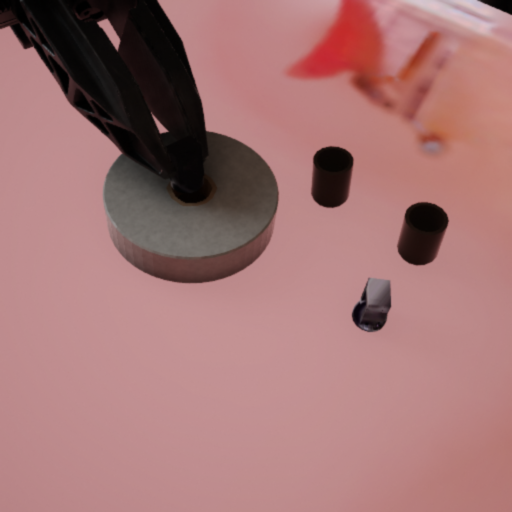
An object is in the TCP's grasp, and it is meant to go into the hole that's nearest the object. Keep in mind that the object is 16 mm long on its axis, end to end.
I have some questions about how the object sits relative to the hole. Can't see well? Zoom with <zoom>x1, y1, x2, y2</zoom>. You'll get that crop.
<zoom>150, 130, 250, 230</zoom>
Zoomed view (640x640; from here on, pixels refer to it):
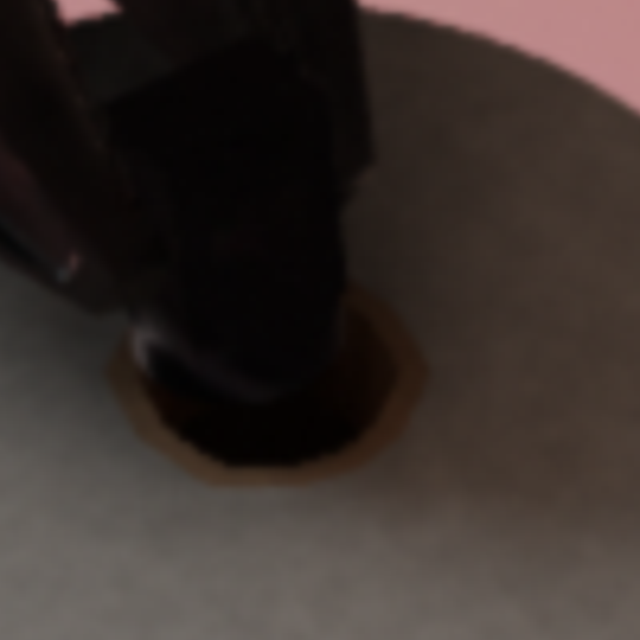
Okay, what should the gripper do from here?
Tilt the object's top 5° right and 6° closer to the camera, pivoting on its leading end. Shift the object 1.5 mm right and 0.8 mm farther from the camera. Then slide it straight in.
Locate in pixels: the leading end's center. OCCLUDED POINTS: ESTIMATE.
(240, 341)
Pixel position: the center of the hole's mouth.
(268, 372)
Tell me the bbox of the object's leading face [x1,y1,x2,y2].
[135, 273, 345, 410]
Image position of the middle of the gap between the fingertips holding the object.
(246, 256)
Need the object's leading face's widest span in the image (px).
213
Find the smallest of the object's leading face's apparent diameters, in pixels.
136
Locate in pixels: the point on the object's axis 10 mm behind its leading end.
(221, 195)
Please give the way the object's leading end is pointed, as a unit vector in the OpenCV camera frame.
[0.02, 0.68, 0.73]
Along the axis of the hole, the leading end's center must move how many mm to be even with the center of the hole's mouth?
3.3 mm
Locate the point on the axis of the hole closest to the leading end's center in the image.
(268, 330)
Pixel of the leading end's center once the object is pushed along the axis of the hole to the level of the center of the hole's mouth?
(240, 382)
